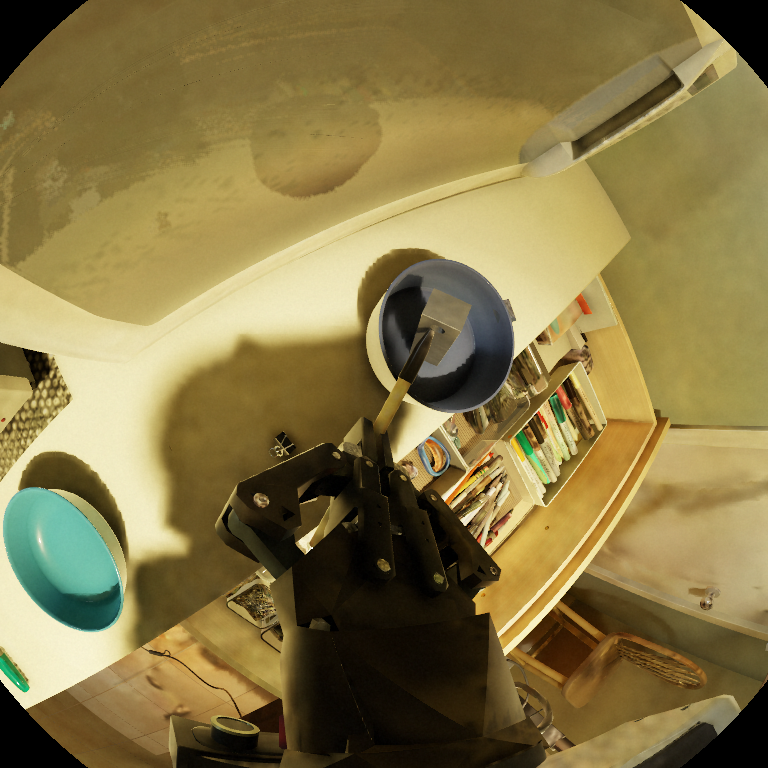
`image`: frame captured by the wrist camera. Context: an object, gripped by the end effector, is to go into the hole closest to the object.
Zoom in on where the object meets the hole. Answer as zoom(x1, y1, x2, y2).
zoom(390, 280, 490, 380)
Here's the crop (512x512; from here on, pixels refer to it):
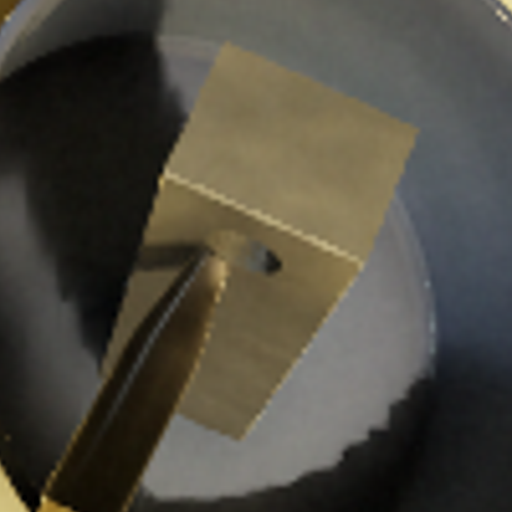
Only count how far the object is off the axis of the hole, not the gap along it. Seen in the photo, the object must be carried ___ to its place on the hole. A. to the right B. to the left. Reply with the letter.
A
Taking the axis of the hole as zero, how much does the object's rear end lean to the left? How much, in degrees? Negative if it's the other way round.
4
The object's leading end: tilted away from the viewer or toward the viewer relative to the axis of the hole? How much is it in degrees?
7° toward
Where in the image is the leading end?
x=213, y=257
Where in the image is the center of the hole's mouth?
x=244, y=252
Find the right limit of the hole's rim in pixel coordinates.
x=281, y=269
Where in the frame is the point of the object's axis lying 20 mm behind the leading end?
x=133, y=408
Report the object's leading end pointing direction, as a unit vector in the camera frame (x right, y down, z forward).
[0.47, -0.88, 0.07]
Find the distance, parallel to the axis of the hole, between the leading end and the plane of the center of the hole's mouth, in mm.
2 mm
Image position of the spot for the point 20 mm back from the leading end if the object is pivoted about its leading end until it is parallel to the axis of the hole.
x=145, y=409
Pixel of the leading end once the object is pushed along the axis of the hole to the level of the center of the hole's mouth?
x=218, y=246
